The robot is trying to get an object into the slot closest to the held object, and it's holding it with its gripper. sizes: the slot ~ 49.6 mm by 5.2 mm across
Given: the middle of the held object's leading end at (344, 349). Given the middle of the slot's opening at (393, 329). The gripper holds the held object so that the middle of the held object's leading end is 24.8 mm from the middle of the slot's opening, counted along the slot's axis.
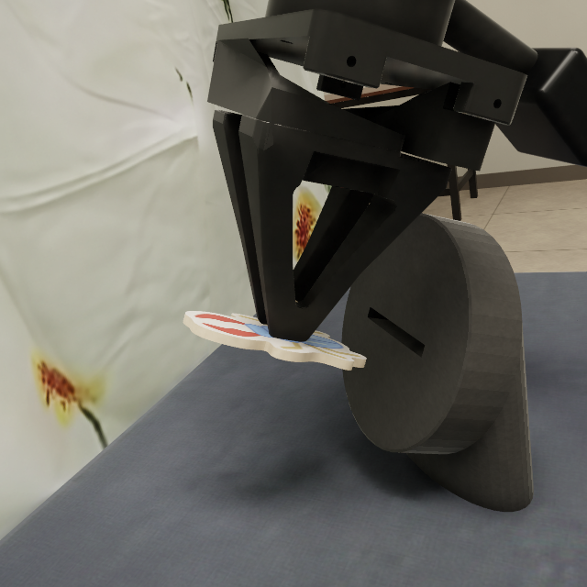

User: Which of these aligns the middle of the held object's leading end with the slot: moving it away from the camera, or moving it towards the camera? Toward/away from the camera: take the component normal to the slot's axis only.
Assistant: away
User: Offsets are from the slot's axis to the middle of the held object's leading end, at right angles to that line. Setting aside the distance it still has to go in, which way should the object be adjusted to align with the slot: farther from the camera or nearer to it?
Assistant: Farther
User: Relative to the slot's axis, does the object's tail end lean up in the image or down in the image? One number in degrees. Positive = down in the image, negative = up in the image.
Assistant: -2.7
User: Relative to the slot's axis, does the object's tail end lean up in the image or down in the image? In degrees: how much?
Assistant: 2.7° up
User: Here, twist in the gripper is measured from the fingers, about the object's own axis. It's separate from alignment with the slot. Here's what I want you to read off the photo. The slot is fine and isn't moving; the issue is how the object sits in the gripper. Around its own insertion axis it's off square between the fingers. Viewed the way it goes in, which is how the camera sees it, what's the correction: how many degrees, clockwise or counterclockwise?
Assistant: 8.7 degrees clockwise
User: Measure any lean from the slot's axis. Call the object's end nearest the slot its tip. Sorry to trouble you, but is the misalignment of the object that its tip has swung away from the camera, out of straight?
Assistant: Yes
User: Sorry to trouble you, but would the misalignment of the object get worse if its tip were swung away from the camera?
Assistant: Yes
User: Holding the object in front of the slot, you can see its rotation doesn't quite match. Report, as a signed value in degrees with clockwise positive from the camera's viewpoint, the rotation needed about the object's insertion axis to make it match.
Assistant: +3.8 degrees
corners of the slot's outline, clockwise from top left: (370, 306), (424, 345), (421, 357), (367, 317)
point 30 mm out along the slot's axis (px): (329, 321)
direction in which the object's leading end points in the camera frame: [0.85, 0.18, 0.49]
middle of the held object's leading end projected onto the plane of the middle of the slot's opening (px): (397, 355)
